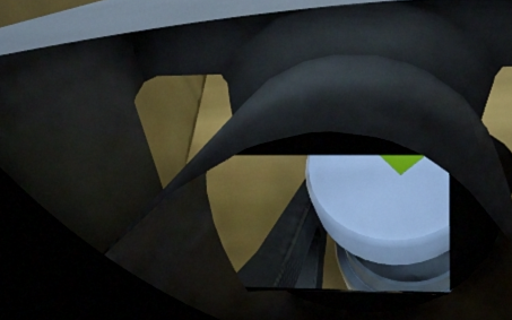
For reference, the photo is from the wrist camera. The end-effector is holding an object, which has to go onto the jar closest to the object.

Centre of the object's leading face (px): x=397, y=185
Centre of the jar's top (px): x=408, y=218
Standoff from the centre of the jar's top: 10.8 mm
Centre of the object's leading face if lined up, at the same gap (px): x=407, y=200
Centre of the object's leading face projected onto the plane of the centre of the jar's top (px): x=398, y=204
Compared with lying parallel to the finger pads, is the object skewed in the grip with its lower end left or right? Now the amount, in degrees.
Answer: 0°
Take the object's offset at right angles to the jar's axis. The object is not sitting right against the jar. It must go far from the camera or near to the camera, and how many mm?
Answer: Near to the camera, by 4.7 mm.
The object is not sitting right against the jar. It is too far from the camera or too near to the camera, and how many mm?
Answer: Too far from the camera, by 4.7 mm.
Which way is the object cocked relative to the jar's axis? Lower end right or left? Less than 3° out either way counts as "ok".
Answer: ok
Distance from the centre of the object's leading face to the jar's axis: 5.5 mm
